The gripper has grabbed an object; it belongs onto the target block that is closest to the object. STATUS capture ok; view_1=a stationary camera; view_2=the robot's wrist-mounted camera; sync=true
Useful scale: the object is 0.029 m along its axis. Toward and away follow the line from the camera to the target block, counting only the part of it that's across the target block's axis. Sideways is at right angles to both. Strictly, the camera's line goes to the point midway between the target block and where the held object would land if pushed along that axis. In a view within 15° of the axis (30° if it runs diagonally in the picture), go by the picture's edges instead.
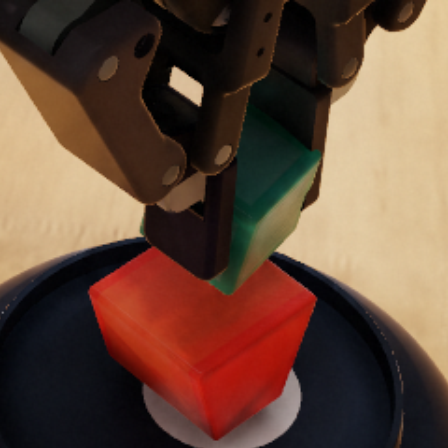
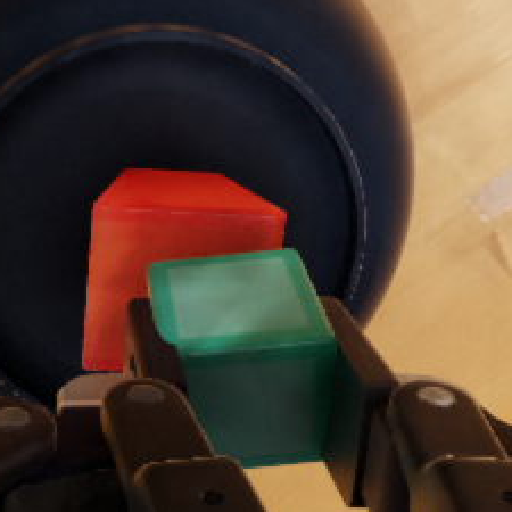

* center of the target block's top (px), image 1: (203, 290)
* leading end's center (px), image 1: (217, 231)
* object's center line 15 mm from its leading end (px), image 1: (229, 192)
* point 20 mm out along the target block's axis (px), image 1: (209, 231)
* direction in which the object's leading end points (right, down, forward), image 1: [-0.18, 0.58, 0.79]
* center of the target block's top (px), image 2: (182, 294)
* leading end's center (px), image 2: (223, 313)
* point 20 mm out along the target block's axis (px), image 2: (197, 335)
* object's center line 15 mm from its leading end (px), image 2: (235, 359)
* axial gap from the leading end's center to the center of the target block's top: 15 mm
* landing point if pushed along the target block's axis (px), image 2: (210, 284)
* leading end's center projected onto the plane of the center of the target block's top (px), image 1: (212, 273)

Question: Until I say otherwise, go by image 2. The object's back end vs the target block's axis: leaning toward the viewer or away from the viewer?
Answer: away

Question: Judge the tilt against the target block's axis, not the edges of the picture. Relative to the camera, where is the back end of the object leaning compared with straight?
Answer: Away from the camera

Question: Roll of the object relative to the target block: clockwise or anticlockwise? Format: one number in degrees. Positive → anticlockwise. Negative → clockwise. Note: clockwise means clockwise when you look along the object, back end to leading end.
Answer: 10

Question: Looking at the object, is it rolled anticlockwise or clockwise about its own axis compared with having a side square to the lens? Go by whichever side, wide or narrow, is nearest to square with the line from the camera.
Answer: clockwise

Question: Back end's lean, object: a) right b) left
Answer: b

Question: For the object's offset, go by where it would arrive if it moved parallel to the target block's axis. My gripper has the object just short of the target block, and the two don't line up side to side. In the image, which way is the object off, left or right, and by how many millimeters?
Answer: Right, 6 mm

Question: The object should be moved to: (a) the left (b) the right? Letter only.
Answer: a
